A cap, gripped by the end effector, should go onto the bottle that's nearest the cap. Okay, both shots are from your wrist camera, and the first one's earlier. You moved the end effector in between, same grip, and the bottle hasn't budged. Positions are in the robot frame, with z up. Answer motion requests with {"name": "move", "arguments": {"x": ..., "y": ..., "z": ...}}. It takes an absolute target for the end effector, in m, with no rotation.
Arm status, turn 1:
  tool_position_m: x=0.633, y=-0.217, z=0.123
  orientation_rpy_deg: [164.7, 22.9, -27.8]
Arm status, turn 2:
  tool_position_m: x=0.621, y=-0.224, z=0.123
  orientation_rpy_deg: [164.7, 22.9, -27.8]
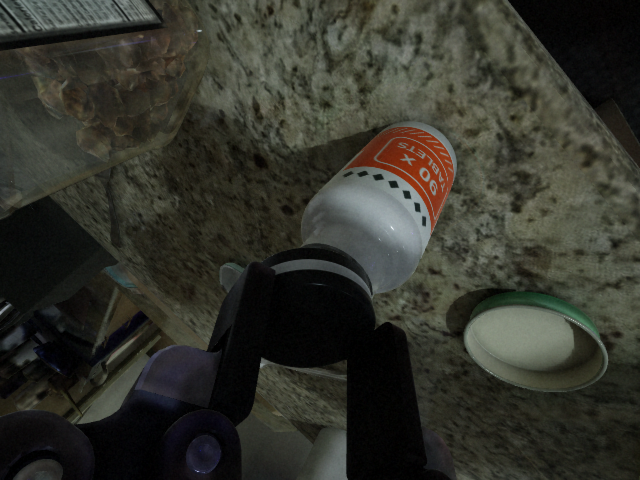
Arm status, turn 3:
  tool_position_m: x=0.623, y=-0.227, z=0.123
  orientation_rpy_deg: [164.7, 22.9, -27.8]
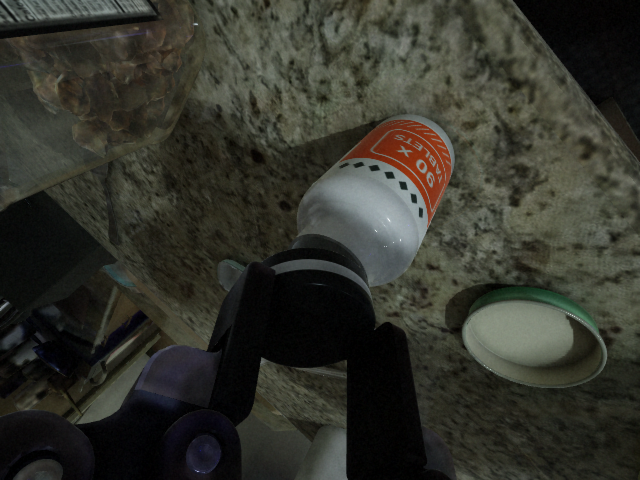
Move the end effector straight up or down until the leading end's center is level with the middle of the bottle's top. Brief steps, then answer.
Now at x=0.623, y=-0.227, z=0.123
Move by x=0.000, y=0.000, z=-0.013
x: 0.623 + 0.000 = 0.623
y: -0.227 + 0.000 = -0.227
z: 0.123 - 0.013 = 0.110
Answer: {"name": "move", "arguments": {"x": 0.623, "y": -0.227, "z": 0.110}}
